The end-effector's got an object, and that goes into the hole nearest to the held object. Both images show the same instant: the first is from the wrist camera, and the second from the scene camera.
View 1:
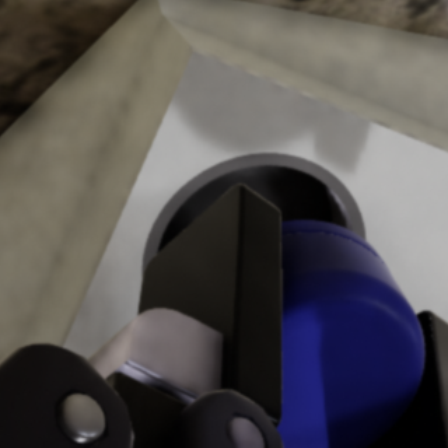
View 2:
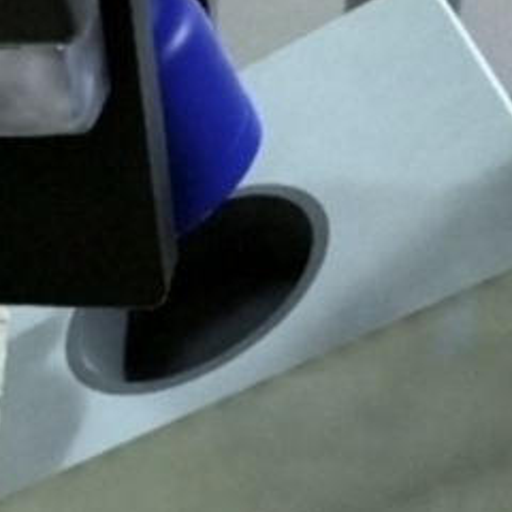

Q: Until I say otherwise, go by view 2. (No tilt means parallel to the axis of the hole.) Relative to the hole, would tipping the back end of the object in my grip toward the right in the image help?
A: No
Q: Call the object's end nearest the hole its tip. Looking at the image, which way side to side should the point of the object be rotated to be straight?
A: Right
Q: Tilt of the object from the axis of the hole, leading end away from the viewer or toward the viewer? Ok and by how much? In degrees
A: Away, 3 deg
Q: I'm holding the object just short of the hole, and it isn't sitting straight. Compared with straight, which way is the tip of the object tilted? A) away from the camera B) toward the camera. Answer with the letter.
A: A
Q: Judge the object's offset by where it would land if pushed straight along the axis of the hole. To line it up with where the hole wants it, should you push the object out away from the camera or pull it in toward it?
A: Pull in
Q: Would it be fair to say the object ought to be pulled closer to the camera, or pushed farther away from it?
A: pulled
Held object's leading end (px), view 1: [291, 313]
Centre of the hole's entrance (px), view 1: [258, 261]
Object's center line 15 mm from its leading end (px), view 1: [317, 369]
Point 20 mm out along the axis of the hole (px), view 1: [296, 319]
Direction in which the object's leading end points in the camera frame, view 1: [-0.32, -0.39, 0.87]
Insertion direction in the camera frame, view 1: [-0.39, -0.33, 0.86]
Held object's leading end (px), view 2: [138, 179]
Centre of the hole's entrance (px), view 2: [191, 283]
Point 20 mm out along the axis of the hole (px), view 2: [106, 157]
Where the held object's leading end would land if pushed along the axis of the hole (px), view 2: [199, 271]
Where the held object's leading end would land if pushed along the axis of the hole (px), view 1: [264, 271]
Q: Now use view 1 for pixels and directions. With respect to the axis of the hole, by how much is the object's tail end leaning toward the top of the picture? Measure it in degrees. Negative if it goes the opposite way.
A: -3
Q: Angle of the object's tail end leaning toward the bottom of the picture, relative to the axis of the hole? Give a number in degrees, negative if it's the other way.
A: 3
